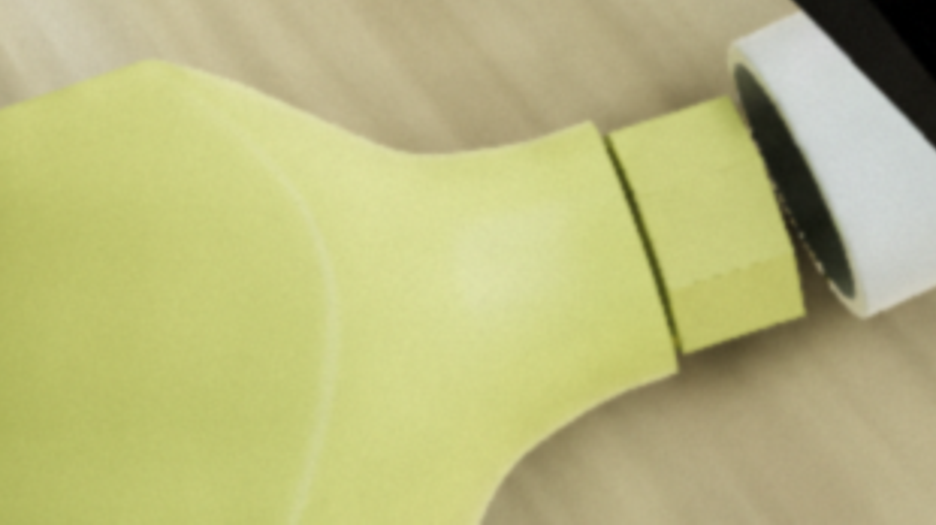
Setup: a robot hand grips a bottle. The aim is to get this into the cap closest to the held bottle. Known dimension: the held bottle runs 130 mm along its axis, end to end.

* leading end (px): (760, 203)
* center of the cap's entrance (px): (794, 179)
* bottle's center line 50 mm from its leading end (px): (237, 380)
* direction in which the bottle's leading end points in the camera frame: [0.95, -0.32, -0.02]
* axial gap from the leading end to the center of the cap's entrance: 0.3 cm
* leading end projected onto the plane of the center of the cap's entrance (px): (794, 187)
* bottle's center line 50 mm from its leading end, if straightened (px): (259, 436)

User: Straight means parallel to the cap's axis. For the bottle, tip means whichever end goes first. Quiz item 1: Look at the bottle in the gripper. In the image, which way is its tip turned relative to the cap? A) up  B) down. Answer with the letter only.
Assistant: B

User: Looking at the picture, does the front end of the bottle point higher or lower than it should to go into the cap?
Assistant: lower

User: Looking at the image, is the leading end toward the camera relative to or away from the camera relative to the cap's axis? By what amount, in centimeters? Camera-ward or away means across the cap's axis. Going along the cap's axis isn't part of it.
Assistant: away, 0.2 cm
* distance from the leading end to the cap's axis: 0.2 cm
